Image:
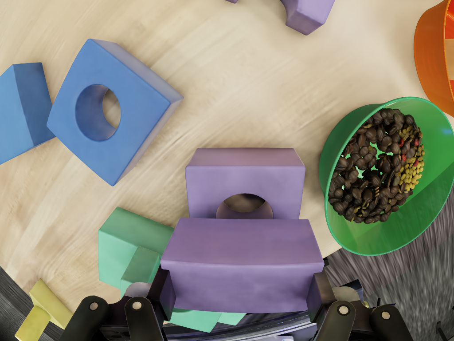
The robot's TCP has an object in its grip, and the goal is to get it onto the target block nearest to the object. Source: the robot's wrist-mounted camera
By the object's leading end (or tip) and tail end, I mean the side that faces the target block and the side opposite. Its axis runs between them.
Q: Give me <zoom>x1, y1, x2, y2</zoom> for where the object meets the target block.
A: <zoom>150, 120, 360, 330</zoom>
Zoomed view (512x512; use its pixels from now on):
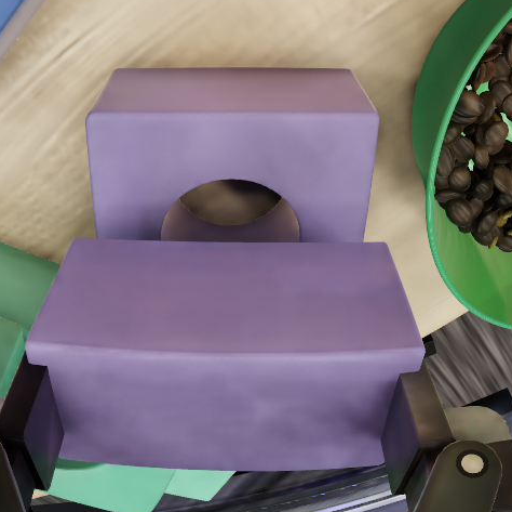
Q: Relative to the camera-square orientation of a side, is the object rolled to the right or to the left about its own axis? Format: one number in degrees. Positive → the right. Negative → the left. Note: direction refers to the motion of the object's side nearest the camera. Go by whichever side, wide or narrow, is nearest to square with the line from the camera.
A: 0
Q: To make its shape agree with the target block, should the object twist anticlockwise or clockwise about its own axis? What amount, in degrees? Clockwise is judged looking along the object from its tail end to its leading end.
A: 0 degrees
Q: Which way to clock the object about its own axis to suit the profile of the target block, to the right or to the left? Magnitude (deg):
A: 0 degrees
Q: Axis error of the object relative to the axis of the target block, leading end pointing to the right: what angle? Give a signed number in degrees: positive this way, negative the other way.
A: 1
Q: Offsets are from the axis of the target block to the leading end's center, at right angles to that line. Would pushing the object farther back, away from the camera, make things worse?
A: Yes
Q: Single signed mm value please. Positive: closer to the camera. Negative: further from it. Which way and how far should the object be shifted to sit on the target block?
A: 5.4
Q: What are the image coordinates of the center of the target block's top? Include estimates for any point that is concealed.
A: [230, 241]
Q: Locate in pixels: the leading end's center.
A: [227, 302]
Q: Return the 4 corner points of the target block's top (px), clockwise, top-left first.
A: [81, 111], [383, 113], [347, 339], [107, 336]
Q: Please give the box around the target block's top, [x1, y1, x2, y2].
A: [81, 111, 383, 339]
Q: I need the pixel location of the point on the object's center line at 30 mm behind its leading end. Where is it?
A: [225, 391]
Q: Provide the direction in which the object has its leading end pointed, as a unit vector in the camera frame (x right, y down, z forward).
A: [0.07, -0.38, 0.92]
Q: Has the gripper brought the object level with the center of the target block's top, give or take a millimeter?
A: no
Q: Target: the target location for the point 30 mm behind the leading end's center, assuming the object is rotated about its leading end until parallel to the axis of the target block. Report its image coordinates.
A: [227, 391]
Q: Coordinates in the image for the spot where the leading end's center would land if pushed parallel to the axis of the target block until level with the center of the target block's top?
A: [227, 257]
